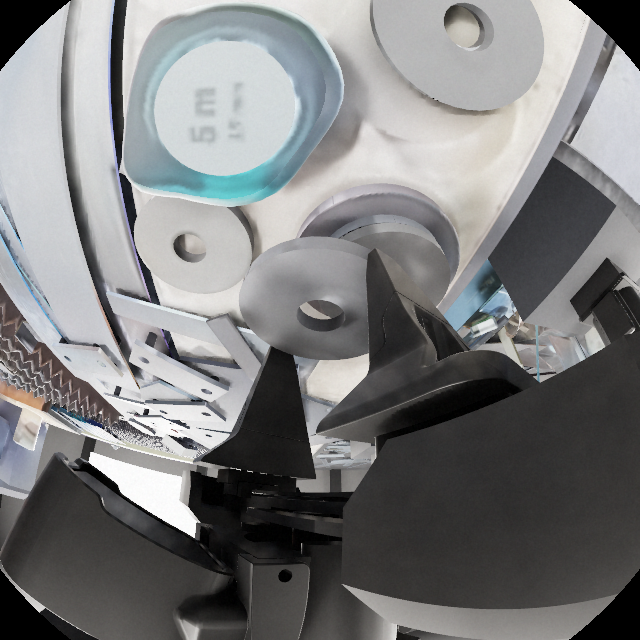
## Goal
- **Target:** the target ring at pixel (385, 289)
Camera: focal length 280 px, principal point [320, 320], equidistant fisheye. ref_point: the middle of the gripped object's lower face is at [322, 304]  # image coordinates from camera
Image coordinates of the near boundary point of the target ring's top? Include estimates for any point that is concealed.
[383, 231]
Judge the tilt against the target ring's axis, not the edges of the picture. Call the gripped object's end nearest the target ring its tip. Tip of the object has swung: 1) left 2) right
2
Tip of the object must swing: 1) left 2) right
1
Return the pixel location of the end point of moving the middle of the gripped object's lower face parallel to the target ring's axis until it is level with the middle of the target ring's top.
[321, 277]
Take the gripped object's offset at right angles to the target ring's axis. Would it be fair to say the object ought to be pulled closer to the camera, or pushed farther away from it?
pushed
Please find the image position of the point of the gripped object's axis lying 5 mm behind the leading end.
[321, 312]
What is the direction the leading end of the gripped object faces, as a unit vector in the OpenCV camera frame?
[0.08, -0.77, 0.63]
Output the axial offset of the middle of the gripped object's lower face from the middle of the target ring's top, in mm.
18 mm
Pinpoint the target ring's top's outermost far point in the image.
[385, 330]
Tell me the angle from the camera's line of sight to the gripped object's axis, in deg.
48°
